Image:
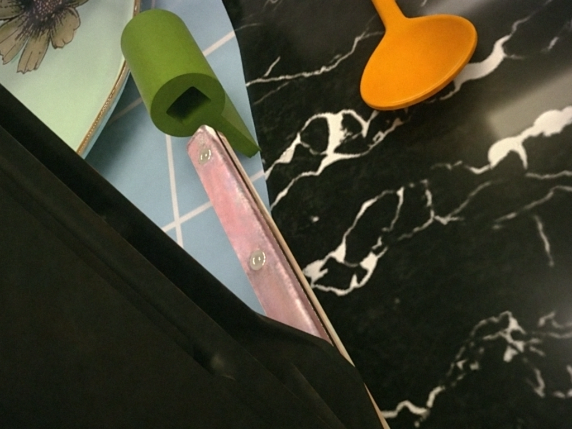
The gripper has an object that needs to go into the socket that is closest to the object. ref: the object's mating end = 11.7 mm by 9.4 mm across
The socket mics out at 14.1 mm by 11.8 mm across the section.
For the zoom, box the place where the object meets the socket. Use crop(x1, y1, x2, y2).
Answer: crop(80, 40, 270, 230)
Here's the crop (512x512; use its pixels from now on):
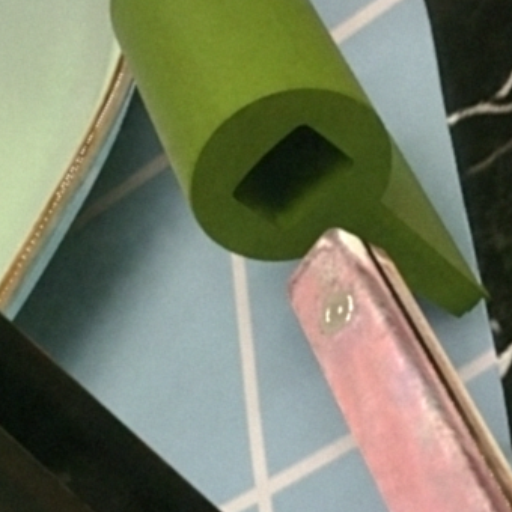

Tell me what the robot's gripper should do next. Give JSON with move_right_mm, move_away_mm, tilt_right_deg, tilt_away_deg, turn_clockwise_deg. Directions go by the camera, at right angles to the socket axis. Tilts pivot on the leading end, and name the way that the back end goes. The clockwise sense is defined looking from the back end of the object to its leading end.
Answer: {"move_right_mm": 0.7, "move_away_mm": 0.3, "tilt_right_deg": 0, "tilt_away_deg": 0, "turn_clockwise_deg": 9}

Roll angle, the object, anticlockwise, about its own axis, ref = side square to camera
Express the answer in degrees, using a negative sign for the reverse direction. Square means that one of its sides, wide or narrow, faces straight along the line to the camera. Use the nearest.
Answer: +31

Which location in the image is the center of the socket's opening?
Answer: [293, 178]

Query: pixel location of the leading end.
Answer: [331, 262]

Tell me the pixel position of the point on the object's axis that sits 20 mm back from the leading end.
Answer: [385, 364]

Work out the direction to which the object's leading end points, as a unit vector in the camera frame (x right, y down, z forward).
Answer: [-0.40, -0.68, 0.61]

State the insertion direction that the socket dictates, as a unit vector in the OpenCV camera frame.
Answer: [-0.40, -0.69, 0.61]

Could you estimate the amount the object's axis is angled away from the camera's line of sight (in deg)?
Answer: 42

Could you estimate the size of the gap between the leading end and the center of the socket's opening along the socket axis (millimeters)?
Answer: 18.2

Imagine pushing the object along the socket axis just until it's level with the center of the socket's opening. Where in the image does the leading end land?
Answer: [288, 179]

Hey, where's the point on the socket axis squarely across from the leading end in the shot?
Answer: [336, 261]
